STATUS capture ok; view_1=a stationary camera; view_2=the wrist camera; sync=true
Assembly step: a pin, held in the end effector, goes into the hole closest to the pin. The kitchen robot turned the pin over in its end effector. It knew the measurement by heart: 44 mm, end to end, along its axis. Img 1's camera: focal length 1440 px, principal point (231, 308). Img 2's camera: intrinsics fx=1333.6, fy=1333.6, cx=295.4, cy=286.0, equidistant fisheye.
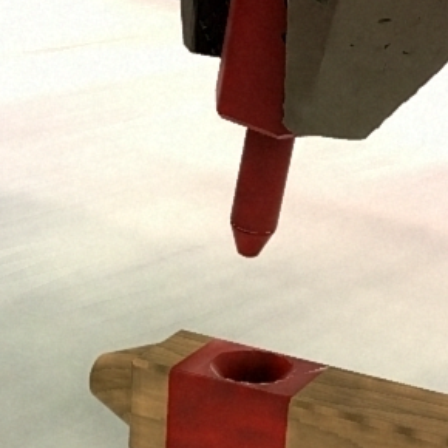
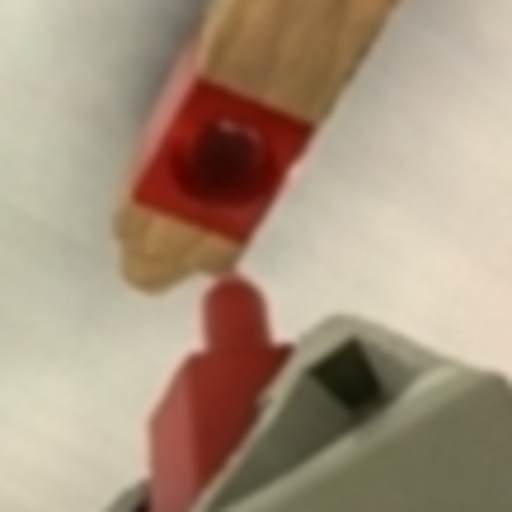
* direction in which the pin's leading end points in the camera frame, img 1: [-0.17, 0.86, 0.48]
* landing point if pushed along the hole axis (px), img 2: (240, 177)
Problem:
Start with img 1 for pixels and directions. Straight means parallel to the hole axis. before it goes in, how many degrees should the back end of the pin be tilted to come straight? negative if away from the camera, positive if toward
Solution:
-8°
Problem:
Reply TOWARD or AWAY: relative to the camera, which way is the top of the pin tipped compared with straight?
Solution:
TOWARD
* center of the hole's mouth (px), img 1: (251, 366)
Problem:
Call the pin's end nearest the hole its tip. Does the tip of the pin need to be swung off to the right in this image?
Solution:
Yes.
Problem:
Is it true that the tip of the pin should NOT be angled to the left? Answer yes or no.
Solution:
yes
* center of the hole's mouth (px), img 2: (223, 165)
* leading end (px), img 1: (247, 253)
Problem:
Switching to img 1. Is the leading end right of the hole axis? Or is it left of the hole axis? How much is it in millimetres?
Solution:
1.7 mm left
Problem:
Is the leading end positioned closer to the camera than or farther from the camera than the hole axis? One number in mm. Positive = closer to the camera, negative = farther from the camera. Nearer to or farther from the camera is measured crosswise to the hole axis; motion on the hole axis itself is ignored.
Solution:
2.0
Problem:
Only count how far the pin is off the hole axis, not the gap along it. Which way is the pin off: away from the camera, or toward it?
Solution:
toward
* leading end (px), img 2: (230, 281)
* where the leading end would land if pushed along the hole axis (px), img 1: (239, 370)
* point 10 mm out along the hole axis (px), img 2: (217, 217)
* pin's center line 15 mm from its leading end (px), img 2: (241, 367)
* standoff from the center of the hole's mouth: 18.8 mm
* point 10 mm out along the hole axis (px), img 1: (255, 305)
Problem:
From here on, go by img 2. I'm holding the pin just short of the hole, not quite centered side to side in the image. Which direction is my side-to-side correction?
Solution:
Leftward.
